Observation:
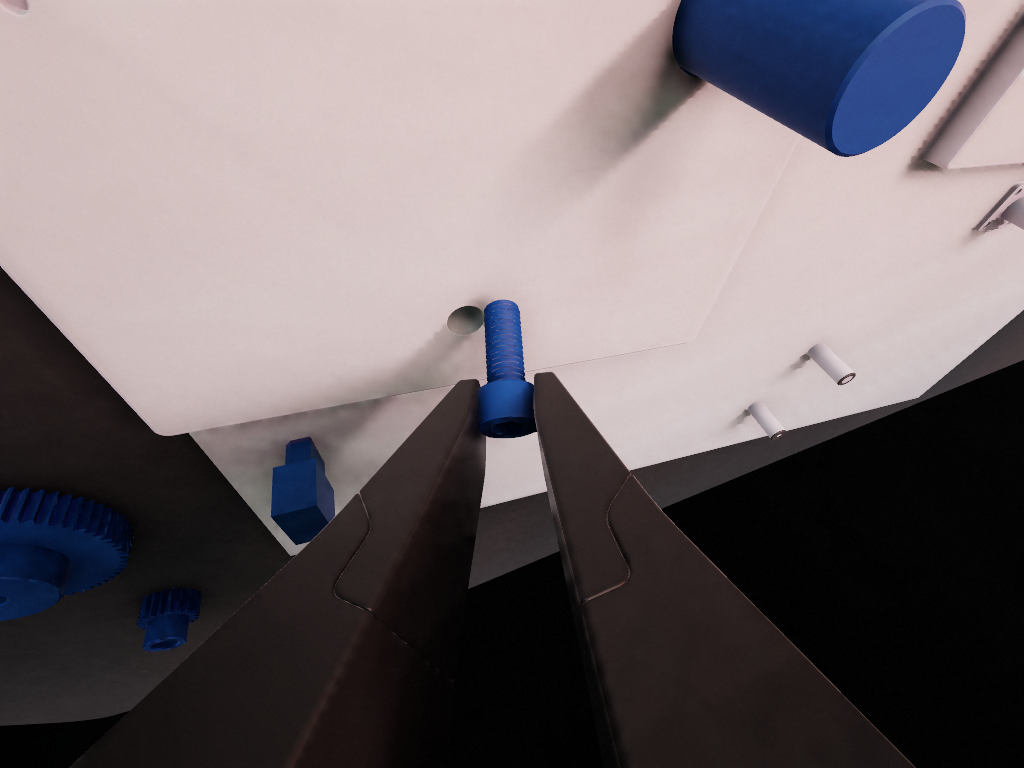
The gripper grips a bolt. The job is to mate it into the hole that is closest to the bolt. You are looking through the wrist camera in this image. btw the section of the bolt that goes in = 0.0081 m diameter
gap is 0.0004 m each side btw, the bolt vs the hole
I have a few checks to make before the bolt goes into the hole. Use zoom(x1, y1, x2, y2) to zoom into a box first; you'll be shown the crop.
zoom(370, 210, 650, 490)
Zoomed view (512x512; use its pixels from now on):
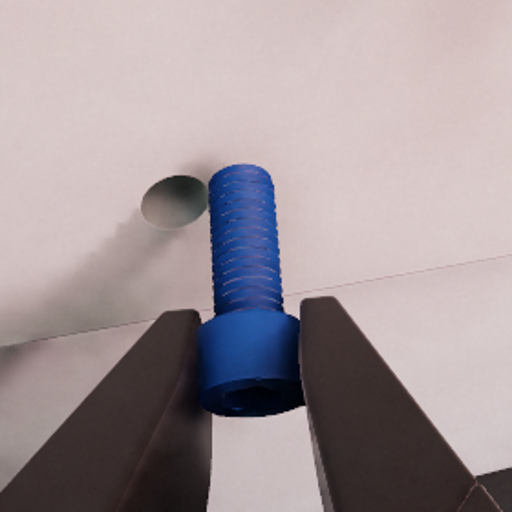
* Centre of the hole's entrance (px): (175, 203)
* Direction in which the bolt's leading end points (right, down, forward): [-0.06, -0.90, 0.43]
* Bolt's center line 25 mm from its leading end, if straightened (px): (307, 334)
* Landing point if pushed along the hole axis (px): (228, 154)
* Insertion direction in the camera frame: [-0.29, -0.73, 0.61]
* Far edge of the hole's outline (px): (185, 226)
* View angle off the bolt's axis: 55°
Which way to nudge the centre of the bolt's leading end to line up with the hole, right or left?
Left
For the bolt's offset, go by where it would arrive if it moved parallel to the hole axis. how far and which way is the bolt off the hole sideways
8.7 mm right
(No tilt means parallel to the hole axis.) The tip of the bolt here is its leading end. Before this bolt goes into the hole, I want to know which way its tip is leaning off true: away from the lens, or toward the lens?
Toward the lens
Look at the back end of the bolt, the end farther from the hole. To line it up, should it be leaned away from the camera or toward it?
Toward it
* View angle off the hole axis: 43°
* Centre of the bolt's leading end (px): (241, 183)
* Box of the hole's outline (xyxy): [141, 176, 208, 229]
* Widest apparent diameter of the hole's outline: 67 px
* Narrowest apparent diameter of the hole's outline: 50 px
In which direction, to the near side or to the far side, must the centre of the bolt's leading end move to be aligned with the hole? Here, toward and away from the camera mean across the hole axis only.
Far side
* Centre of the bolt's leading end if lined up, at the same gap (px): (186, 233)
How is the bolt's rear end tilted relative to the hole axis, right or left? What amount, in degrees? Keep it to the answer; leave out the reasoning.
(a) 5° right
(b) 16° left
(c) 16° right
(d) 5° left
b
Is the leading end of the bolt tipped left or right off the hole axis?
Right
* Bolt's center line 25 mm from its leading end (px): (253, 371)
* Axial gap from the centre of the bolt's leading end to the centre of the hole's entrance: 5.8 mm
